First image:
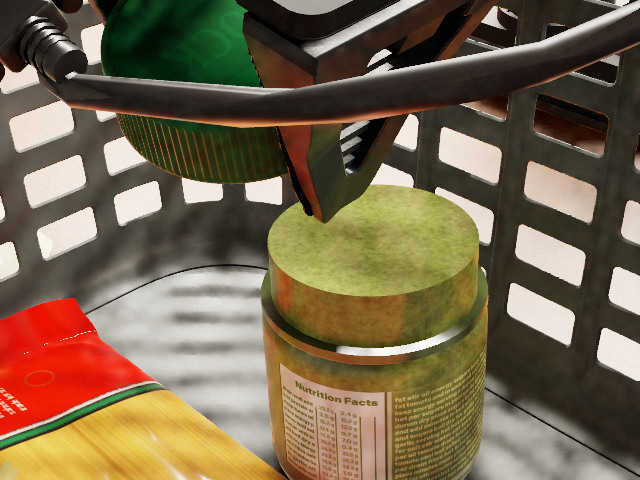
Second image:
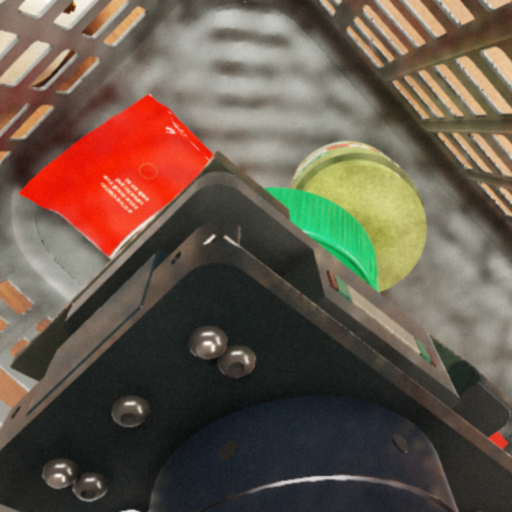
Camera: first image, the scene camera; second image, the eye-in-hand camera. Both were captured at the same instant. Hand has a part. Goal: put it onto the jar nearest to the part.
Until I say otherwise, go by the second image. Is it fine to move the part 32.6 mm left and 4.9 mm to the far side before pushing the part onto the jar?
Not yet. That move goes the wrong way. Swing the part's back end 6° right and 21° to the near side, pivoting on its leading end. Shift the part 32.6 mm right and 4.9 mm to the far side. Then push it straight on.
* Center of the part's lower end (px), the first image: [243, 85]
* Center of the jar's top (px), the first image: [372, 235]
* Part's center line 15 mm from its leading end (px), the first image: [235, 42]
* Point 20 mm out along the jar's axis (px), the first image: [371, 173]
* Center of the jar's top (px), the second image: [359, 231]
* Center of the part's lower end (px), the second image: [280, 268]
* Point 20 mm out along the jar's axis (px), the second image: [364, 245]
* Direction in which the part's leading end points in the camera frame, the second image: [0.02, -0.54, 0.84]
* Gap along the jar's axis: 47.2 mm
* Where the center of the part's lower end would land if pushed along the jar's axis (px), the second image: [284, 231]
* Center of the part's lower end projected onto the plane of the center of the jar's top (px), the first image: [256, 238]
